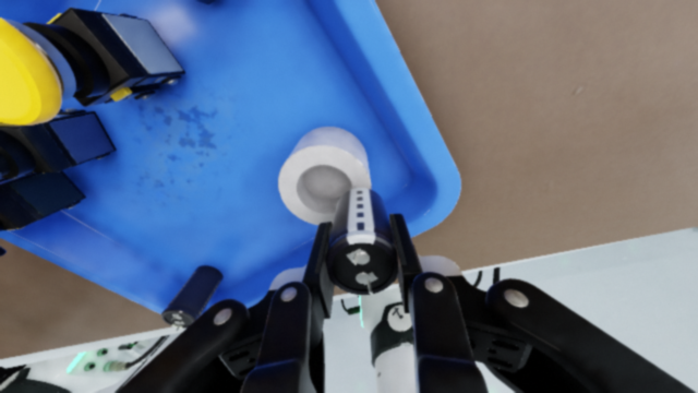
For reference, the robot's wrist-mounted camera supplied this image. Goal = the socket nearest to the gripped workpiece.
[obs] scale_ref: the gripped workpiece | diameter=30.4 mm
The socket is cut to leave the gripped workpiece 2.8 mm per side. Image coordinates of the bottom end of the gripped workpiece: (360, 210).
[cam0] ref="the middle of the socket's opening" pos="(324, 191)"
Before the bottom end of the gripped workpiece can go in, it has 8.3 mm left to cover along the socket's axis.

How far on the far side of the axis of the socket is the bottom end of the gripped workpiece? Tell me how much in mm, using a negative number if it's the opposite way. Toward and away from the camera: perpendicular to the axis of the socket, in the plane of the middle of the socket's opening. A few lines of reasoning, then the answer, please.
Leading end at (360, 210), socket at (324, 191)
Gap along the axis ≈ 8.3 mm
Pushed straight in, it lands at (360, 202)
Its miss has a component of 8.9 px away from the camera
Scale that way ≈ 1.31 px/mm
Offset = 8.9 / 1.31 = 6.8 mm
Answer: 6.8
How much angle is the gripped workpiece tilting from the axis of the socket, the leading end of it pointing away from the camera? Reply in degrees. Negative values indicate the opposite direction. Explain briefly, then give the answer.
If it were straight, the gripped workpiece would be seen about 36° from end-on
It's seen about 26° from end-on
Its back end leans 36 - 26 = 10° towards the camera, so its leading end points away from the camera
Answer: 10
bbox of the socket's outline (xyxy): [296, 164, 353, 213]
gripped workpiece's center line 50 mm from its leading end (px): (362, 265)
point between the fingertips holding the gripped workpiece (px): (362, 233)
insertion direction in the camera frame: [0.02, -0.53, 0.84]
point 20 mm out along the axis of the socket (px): (320, 209)
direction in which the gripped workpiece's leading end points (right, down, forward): [0.04, -0.39, 0.92]
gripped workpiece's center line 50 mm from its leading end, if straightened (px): (364, 279)
